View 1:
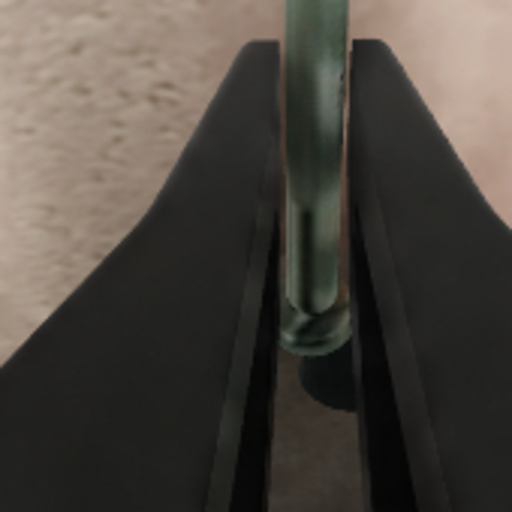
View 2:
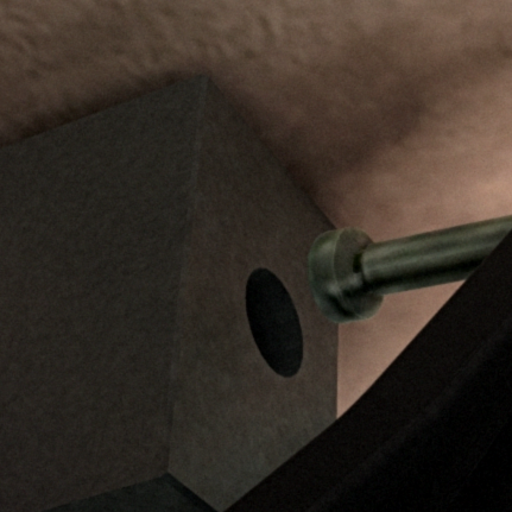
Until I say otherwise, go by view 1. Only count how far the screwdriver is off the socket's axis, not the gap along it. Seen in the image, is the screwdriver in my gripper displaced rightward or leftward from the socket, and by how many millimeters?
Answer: Leftward, 5.2 mm
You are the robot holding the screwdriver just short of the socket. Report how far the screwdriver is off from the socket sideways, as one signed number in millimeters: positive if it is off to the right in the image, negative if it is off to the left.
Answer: -5.2 mm
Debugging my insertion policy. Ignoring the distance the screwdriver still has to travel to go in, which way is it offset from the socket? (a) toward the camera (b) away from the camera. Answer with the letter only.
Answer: a
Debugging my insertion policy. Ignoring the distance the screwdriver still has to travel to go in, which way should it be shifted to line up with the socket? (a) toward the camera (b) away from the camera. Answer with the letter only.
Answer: b
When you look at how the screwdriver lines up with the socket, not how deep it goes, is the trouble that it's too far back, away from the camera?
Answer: No
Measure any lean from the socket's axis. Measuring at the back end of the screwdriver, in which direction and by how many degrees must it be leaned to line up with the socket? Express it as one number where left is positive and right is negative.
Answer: -2°
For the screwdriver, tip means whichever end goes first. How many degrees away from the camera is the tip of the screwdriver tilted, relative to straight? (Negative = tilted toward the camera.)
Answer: 12°
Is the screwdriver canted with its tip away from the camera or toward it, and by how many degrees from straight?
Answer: Tip away from the camera, 12°
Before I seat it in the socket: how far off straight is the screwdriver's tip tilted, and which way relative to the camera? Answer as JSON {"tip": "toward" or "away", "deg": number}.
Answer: {"tip": "away", "deg": 12}
